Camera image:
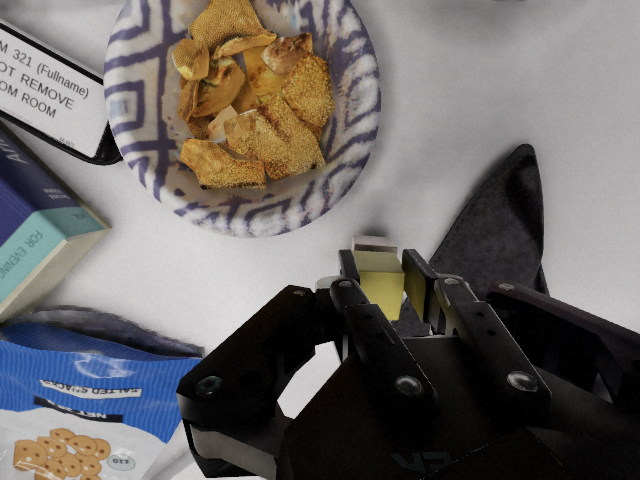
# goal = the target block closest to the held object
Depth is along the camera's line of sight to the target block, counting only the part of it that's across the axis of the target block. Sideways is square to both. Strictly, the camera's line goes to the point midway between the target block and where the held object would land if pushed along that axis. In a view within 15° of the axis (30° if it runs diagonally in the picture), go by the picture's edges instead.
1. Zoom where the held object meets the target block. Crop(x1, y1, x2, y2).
crop(320, 230, 440, 350)
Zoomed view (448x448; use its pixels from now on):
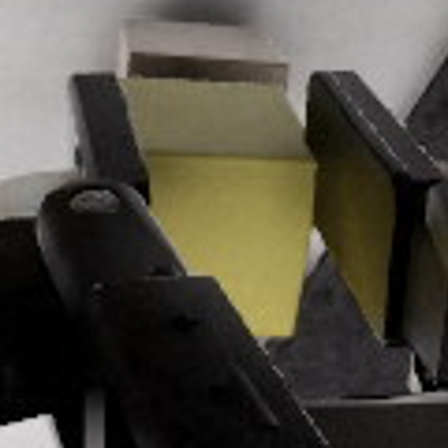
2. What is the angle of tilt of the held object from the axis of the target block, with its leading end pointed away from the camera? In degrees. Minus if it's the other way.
-8
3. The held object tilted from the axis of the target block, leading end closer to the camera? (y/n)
Yes
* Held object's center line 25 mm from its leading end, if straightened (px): (201, 215)
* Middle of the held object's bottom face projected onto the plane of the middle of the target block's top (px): (176, 151)
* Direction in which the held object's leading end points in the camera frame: [-0.03, -0.34, 0.94]
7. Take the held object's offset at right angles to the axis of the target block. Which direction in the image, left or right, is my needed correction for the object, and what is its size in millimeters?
Right, 6.1 mm
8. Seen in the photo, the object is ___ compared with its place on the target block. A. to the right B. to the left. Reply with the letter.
B
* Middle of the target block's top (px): (203, 121)
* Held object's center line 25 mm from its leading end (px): (210, 236)
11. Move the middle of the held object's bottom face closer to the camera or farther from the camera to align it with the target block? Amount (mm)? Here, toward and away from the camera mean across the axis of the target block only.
Closer, 3.0 mm
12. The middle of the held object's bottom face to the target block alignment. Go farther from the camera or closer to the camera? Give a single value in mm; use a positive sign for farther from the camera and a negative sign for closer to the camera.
-3.0
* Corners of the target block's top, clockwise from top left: (128, 51), (292, 63), (275, 189), (115, 176)
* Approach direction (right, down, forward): [0.02, -0.21, 0.98]
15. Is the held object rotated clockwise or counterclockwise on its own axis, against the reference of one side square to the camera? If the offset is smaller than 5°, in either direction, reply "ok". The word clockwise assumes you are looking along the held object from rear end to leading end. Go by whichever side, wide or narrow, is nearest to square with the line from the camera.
Clockwise
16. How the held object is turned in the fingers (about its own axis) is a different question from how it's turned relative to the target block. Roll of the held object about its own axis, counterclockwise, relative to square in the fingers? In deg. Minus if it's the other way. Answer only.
-6
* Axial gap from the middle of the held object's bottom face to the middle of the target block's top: 5.4 mm
